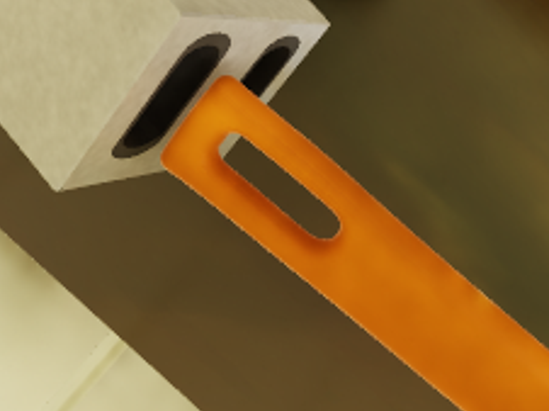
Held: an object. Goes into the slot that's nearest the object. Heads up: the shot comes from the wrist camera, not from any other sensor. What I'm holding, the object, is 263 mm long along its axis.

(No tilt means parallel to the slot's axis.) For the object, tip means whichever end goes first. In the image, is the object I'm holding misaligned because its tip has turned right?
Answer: No
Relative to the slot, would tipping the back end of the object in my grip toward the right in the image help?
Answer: No
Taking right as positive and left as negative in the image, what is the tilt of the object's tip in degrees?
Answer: -9°
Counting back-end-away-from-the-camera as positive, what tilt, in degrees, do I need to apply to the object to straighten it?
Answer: -15 degrees
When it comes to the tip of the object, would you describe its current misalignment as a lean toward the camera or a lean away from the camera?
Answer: Toward
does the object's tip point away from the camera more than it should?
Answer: no
